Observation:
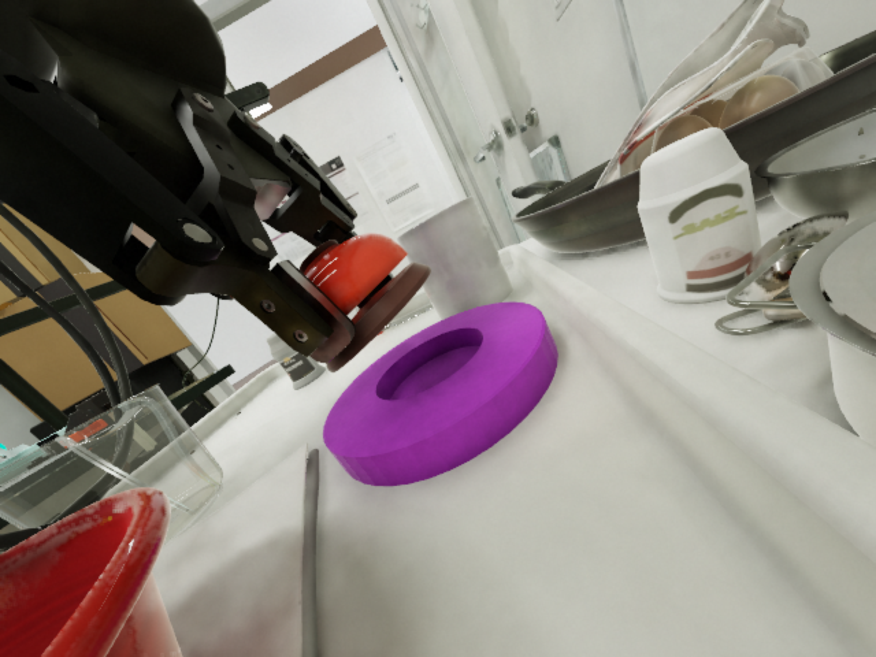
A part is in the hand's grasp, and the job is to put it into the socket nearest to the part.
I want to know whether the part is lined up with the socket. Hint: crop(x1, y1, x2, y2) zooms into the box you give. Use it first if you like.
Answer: crop(170, 130, 590, 550)
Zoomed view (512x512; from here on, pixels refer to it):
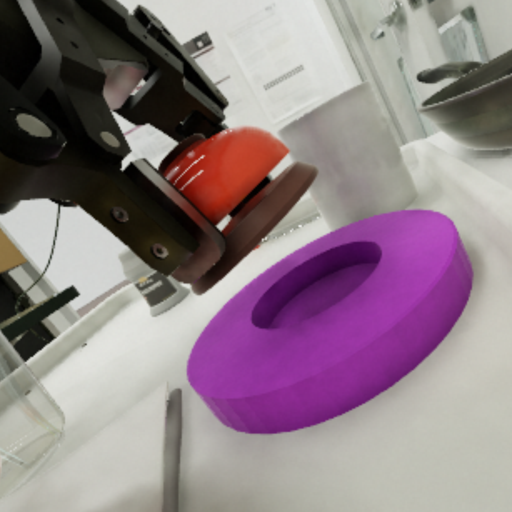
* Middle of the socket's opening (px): [314, 280]
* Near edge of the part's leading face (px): [261, 244]
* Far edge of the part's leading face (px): [258, 223]
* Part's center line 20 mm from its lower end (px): [223, 197]
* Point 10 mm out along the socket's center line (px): [305, 264]
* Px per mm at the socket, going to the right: 2.0
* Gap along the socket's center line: 38.2 mm
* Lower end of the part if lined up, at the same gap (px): [276, 214]
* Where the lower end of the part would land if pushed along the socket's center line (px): [303, 303]
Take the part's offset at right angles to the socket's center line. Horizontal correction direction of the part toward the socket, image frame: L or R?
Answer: R
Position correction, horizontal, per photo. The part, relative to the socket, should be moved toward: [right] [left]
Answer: Right
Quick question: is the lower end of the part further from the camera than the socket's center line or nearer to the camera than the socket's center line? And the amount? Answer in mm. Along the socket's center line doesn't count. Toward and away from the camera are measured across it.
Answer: Hard to tell from this view: probably between 26.0 mm nearer and 15.0 mm nearer. I'd look again from closer, or from another side.
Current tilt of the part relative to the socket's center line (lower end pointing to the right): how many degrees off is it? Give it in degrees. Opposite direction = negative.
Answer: 16
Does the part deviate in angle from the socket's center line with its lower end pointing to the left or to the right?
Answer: Right
